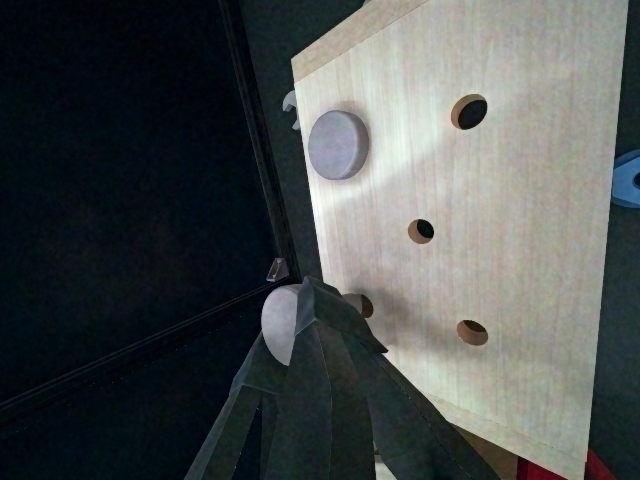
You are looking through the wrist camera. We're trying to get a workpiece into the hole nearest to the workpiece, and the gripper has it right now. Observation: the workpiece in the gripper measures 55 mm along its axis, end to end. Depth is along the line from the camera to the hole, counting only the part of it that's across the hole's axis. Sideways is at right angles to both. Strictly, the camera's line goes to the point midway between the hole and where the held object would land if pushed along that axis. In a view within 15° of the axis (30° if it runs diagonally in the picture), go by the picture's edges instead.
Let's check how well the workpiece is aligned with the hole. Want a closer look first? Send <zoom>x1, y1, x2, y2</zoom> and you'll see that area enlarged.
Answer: <zoom>310, 250, 410, 350</zoom>
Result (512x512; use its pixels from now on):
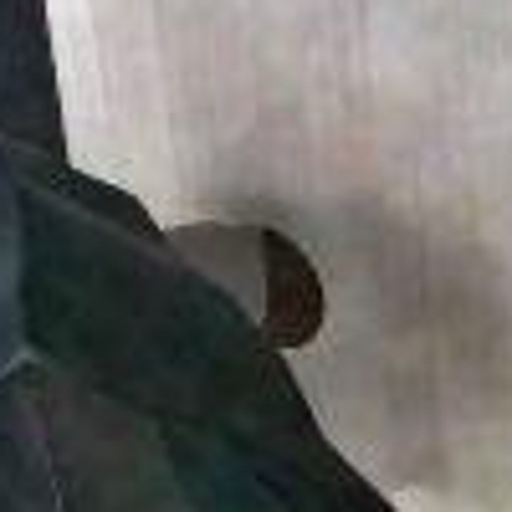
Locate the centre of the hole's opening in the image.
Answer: [266, 286]
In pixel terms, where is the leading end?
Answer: [215, 282]
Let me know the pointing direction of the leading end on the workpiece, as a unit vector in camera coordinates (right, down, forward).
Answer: [0.64, 0.05, 0.77]
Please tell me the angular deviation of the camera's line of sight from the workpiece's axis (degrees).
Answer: 34
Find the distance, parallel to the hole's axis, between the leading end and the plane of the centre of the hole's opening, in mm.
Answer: 6.6 mm
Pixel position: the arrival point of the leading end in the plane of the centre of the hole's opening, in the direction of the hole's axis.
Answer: [246, 258]
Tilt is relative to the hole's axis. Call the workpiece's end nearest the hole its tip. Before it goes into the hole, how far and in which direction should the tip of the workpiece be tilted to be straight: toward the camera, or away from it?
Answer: 13° toward the camera
